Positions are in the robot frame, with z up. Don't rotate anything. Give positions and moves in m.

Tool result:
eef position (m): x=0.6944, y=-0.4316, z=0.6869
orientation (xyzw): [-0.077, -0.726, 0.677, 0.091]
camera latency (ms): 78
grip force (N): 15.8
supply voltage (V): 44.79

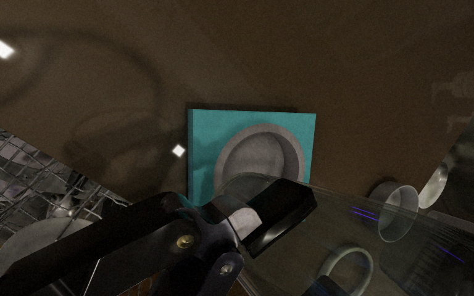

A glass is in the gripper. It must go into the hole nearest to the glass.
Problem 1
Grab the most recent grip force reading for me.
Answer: 15.8 N
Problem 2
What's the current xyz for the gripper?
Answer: x=0.6944, y=-0.4316, z=0.6869
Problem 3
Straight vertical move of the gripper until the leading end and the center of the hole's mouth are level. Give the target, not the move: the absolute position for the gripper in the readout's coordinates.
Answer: x=0.6944, y=-0.4316, z=0.6763
